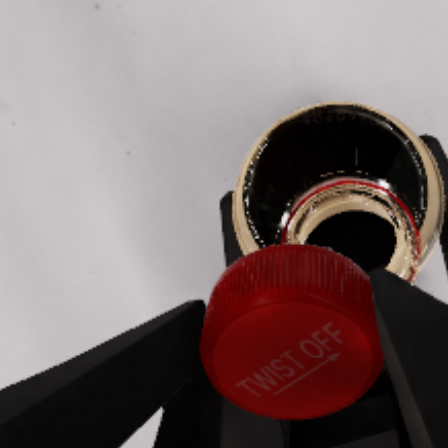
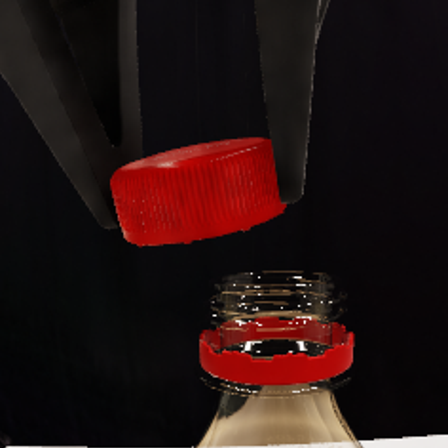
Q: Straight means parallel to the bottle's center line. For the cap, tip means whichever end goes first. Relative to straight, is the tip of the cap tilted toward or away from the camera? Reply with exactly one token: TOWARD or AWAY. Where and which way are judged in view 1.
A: TOWARD
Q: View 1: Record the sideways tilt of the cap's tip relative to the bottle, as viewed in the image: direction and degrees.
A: Right, 2°
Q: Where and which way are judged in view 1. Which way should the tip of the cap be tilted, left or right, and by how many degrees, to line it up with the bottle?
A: Left, 2 degrees
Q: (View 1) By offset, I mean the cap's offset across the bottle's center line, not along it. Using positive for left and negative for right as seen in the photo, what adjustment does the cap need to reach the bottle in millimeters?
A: -11.9 mm
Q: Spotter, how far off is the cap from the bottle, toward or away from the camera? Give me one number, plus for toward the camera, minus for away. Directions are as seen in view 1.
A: -3.7 mm
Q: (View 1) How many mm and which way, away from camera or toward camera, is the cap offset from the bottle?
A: 3.7 mm away from the camera.
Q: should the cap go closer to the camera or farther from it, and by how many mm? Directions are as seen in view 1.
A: closer to the camera, 3.7 mm
